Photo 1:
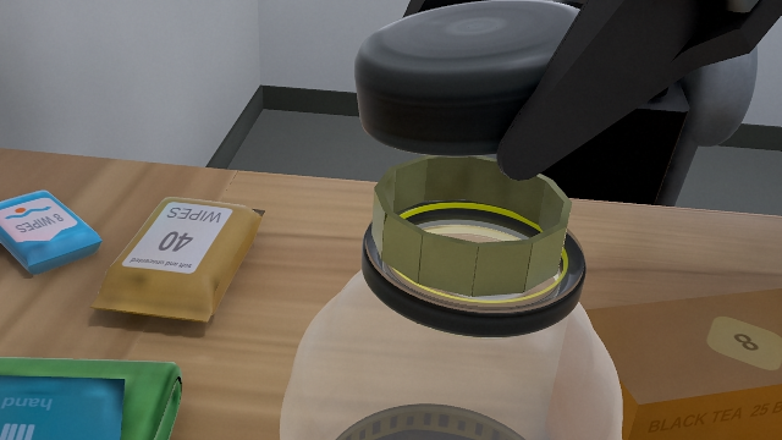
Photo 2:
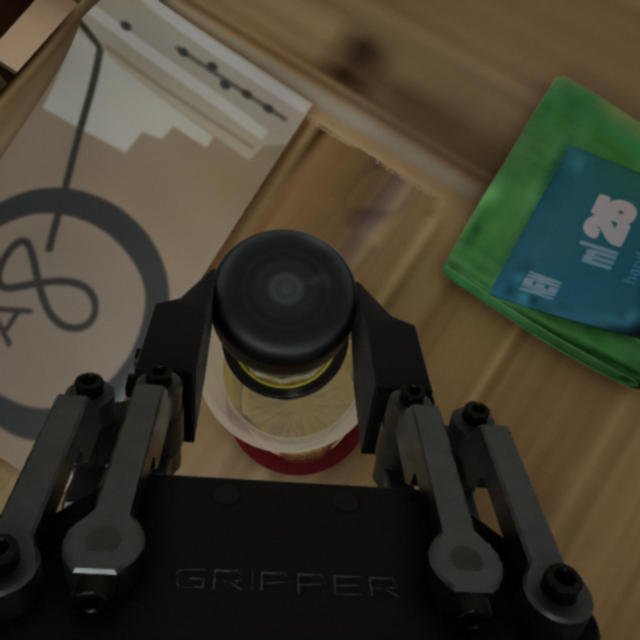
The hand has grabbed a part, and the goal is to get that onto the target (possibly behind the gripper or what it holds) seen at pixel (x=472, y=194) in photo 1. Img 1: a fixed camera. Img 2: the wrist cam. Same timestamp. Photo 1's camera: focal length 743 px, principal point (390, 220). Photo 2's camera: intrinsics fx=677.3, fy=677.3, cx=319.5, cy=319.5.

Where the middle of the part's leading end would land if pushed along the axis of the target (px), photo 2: (285, 321)
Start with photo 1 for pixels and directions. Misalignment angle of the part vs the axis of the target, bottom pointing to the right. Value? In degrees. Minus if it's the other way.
11
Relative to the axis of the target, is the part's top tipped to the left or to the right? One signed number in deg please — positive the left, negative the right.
11
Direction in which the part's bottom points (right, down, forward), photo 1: [0.13, 0.86, 0.48]
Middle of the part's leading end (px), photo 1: (481, 105)
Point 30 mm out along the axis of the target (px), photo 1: (493, 28)
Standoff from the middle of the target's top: 17 mm
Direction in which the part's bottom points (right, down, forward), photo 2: [-0.11, 0.38, 0.92]
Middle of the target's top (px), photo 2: (284, 323)
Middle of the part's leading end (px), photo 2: (283, 308)
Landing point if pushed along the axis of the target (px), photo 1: (470, 195)
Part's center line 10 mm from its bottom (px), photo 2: (285, 293)
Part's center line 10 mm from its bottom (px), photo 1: (477, 47)
